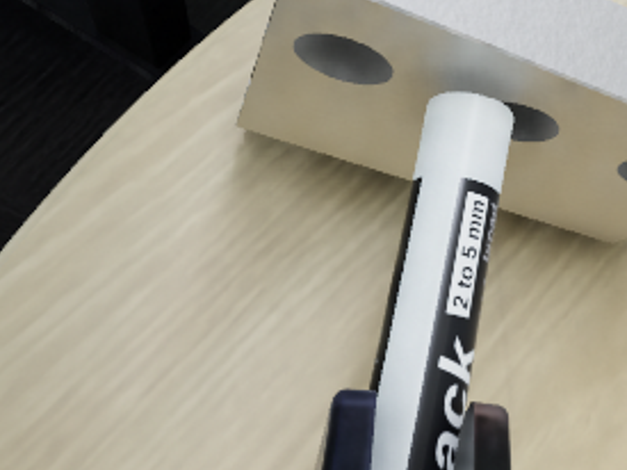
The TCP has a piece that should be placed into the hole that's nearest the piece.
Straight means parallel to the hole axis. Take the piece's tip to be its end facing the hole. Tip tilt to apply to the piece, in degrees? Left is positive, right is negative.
-3°
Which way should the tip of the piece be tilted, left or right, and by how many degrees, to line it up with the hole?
Right, 3 degrees
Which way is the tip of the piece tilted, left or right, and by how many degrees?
Left, 3 degrees
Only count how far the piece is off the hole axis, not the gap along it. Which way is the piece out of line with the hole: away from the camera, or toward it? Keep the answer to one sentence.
It is out of line toward the camera.
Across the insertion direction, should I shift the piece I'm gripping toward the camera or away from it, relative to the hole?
I should shift it away from the camera.
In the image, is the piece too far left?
Yes
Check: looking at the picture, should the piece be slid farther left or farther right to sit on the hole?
Farther right
